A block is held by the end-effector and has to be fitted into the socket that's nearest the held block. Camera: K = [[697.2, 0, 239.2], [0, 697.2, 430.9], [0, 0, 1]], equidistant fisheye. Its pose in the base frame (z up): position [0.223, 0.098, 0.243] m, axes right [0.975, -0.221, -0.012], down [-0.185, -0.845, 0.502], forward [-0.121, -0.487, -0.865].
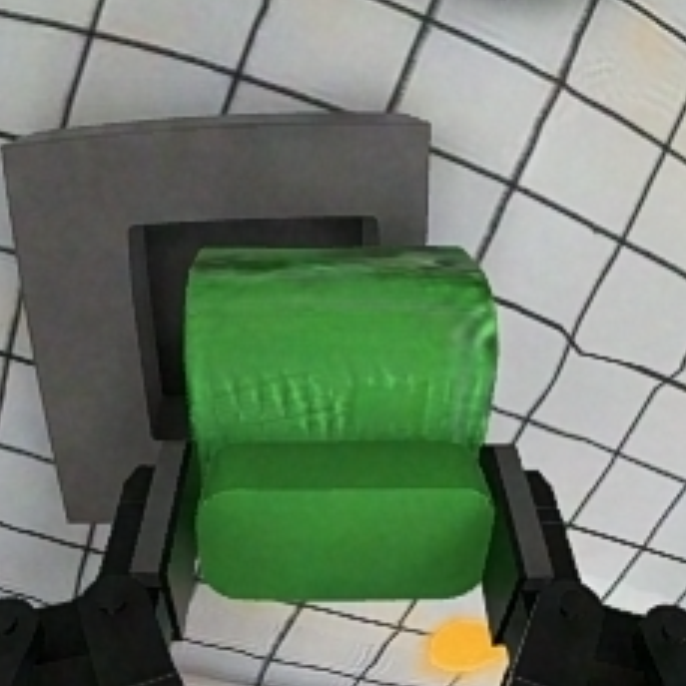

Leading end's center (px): (331,365)
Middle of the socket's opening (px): (256,335)
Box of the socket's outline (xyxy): [124, 216, 379, 440]
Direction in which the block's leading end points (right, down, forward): [0.08, -0.49, 0.87]
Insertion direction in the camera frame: [0.01, -0.50, 0.86]
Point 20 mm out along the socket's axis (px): (257,364)
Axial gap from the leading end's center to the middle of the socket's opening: 23 mm
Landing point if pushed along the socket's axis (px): (322,331)
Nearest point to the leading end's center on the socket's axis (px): (257,369)
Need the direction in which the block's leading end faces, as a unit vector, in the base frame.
[0.07, -0.03, -1.00]
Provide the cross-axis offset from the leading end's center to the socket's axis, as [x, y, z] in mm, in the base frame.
[-18.6, 2.8, 0.0]
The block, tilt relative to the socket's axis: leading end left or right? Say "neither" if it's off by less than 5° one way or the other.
neither
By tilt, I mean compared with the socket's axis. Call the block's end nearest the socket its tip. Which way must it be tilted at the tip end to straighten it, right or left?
left
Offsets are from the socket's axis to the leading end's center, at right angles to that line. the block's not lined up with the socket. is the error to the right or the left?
to the right
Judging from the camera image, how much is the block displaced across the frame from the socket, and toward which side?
19 mm toward the right
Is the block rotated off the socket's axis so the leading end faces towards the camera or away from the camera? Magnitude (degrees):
2° away
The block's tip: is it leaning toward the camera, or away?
away
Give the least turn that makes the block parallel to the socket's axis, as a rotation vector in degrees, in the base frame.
[2, 4, 0]
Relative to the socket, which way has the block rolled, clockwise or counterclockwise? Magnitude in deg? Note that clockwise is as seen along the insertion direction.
0°
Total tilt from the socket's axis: 4°
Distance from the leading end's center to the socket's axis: 19 mm
